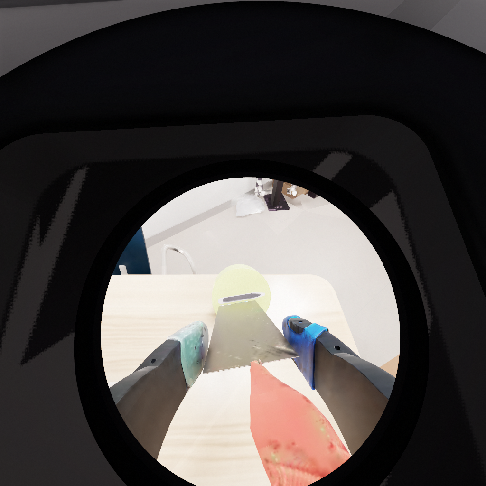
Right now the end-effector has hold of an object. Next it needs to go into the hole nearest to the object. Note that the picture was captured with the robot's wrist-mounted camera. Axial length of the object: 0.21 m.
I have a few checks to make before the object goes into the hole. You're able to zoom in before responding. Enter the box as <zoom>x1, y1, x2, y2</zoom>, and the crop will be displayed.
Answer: <zoom>130, 240, 320, 430</zoom>
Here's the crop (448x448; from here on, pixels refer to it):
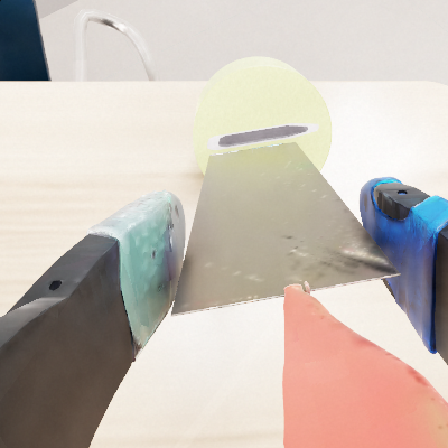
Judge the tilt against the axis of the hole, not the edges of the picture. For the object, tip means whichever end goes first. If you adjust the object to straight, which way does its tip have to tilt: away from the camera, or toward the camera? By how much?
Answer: Toward the camera, 8 degrees
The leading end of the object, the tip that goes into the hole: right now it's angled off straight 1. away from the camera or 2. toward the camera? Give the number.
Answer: 1
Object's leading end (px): (252, 148)
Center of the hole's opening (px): (263, 135)
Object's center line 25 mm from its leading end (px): (256, 158)
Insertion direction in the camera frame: [-0.11, -0.02, 0.99]
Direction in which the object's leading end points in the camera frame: [-0.10, 0.12, 0.99]
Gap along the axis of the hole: 19.6 mm
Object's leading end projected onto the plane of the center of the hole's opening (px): (249, 137)
